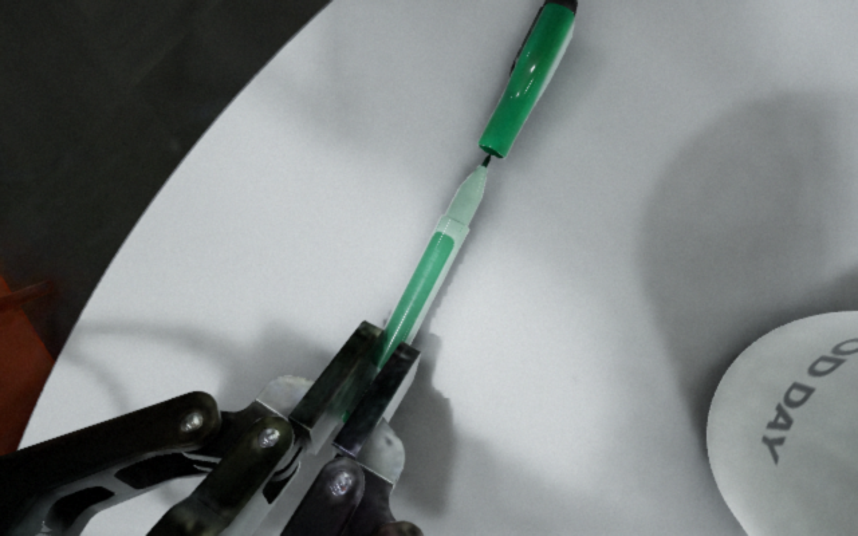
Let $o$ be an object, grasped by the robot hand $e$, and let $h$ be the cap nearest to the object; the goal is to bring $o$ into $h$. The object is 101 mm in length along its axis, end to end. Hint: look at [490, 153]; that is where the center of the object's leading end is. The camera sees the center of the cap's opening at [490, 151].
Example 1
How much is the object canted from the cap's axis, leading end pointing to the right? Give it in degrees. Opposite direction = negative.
0

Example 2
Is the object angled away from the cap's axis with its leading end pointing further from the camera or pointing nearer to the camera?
Further

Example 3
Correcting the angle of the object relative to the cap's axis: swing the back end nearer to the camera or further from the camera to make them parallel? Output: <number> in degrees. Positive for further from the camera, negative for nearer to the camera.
3
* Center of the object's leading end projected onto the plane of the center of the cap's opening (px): [491, 152]
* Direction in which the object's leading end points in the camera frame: [0.45, -0.89, -0.06]
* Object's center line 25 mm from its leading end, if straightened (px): [455, 222]
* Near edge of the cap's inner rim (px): [492, 149]

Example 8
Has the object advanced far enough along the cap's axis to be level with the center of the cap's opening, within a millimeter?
Yes

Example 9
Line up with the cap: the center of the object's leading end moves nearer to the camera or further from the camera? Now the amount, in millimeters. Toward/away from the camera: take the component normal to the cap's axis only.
Can't tell exactly from this view: somewhere between 4.0 mm nearer and 6.0 mm further. A closer look or another angle would help.
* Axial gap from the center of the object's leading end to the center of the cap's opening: 0.3 mm
